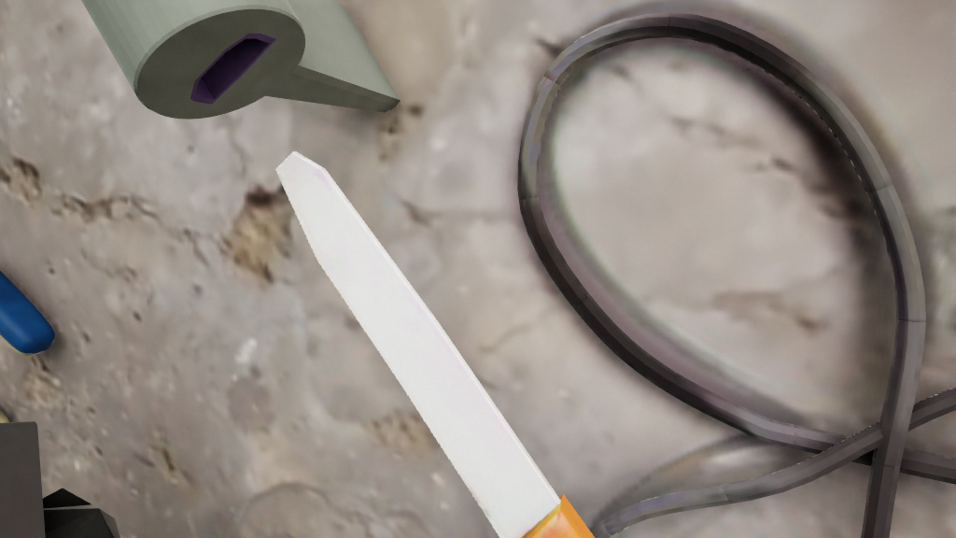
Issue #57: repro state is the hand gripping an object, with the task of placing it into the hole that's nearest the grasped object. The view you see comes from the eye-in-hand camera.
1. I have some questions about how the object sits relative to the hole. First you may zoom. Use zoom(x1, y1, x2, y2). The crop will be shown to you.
zoom(110, 0, 490, 380)
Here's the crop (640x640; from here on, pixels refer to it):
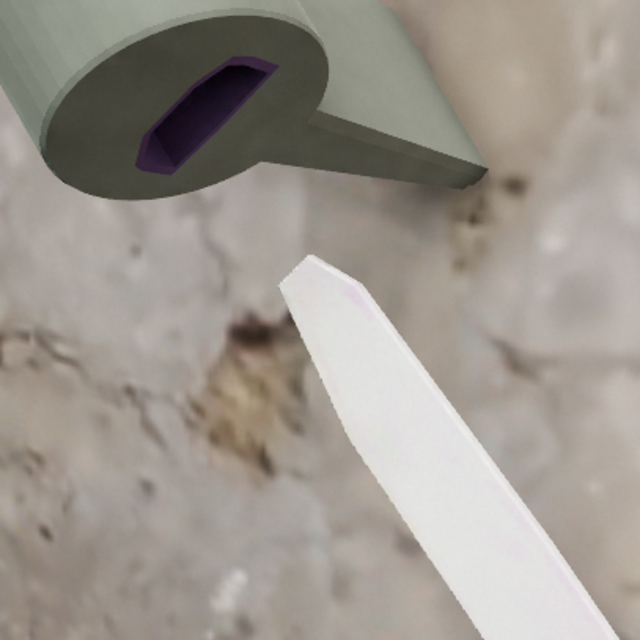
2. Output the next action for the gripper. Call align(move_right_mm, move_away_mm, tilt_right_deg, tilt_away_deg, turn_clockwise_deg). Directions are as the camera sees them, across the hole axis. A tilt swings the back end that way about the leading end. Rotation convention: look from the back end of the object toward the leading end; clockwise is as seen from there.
align(-0.9, -11.8, -4, -1, 0)
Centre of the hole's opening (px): (198,116)
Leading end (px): (295,269)
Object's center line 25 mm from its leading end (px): (399,420)
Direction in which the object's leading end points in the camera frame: [-0.56, -0.83, -0.01]
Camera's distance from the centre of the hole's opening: 13.2 cm
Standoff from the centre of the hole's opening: 18.1 mm
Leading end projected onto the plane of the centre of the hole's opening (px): (229,155)
